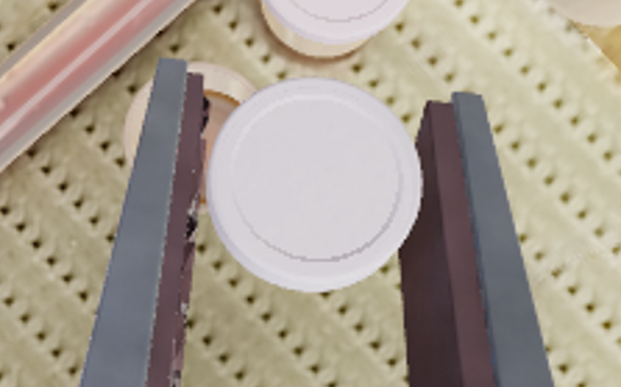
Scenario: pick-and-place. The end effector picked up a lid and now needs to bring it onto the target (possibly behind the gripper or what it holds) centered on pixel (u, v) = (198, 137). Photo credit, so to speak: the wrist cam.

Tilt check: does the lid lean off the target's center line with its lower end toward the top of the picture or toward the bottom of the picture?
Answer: Down
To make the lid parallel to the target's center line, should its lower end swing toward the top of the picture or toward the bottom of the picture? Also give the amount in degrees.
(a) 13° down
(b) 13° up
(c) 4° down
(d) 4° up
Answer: b
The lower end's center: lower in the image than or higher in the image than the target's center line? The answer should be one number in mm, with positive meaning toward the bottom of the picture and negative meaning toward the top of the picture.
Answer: 7.9
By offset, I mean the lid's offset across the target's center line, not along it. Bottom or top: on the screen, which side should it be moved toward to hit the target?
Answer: top
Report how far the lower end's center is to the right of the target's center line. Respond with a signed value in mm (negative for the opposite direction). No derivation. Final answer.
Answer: 13.6
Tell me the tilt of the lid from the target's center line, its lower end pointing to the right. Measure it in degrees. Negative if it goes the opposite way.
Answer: -4
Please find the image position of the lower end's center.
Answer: [309, 188]
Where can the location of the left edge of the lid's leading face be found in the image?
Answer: [205, 187]
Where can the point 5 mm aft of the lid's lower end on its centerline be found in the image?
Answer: [315, 177]
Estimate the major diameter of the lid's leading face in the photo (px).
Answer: 209 px
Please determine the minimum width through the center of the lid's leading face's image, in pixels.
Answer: 199 px
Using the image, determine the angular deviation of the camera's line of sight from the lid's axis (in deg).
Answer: 16°
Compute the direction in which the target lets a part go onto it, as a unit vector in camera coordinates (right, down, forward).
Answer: [0.04, 0.06, 1.00]
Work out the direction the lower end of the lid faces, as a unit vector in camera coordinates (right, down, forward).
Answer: [-0.03, 0.28, 0.96]
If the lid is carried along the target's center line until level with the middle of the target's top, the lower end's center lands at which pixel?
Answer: [295, 192]
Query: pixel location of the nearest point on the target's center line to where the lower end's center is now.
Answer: [189, 119]
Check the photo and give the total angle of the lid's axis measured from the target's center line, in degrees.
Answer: 13°
